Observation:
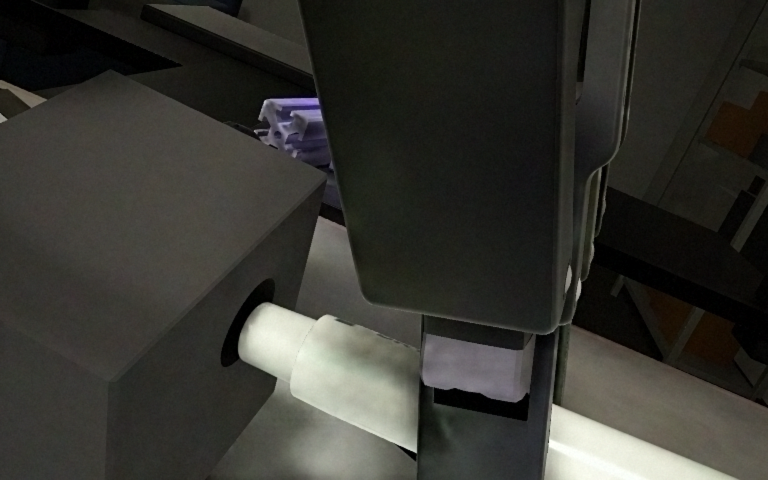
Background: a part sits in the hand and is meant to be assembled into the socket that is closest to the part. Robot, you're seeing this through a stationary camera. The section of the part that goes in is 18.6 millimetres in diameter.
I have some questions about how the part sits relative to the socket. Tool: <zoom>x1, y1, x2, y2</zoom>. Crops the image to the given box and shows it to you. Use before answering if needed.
<zoom>130, 150, 430, 450</zoom>
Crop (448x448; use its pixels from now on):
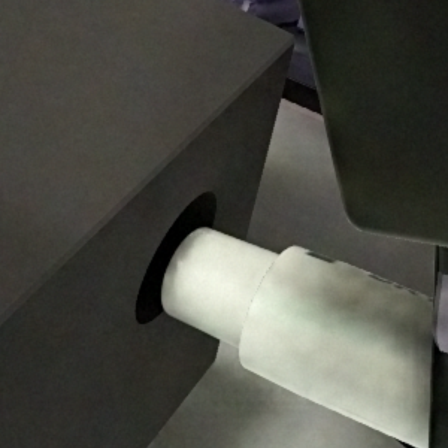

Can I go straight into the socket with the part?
Not yet. Tilt the part's rear end 5° down in the image and 7° farther from the camera, pivoting on its leading end. Move the part 1 mm up in the image and 1 mm closer to the camera. Then push it straight in.
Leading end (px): (183, 269)
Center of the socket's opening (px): (177, 257)
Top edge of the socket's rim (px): (213, 192)
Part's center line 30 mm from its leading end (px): (377, 351)
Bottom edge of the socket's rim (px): (140, 324)
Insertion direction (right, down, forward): [-0.88, -0.43, 0.18]
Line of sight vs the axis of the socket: 74°
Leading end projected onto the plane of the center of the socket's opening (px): (176, 264)
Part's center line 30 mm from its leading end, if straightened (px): (372, 369)
